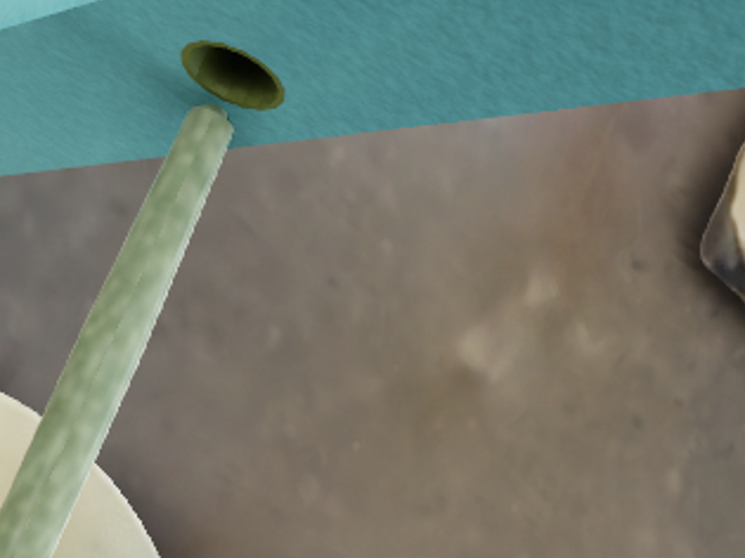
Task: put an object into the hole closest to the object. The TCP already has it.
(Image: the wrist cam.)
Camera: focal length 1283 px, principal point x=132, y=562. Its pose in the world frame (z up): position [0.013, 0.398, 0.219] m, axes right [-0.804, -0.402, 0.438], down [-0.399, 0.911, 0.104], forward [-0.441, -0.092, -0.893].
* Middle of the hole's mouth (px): x=232, y=76
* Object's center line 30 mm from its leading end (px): x=64, y=446
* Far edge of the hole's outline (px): x=223, y=97
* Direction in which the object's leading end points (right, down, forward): [0.40, -0.91, 0.08]
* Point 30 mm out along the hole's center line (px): x=72, y=432
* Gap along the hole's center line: 0.3 mm
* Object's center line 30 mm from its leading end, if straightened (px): x=64, y=445
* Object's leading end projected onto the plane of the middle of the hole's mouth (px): x=217, y=107
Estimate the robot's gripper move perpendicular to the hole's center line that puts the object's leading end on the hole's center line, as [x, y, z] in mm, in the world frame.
[2.1, 0.0, 5.6]
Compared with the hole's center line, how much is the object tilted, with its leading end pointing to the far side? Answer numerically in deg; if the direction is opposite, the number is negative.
-1
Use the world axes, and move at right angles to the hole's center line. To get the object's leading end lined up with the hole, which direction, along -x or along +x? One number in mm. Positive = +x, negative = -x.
2.1
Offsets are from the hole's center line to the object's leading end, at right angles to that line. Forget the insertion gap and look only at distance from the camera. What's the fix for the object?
Move it toward the camera.
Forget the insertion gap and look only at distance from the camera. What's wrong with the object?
Too far from the camera.
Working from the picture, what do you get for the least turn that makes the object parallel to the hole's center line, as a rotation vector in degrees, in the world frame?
[0, 0, 0]
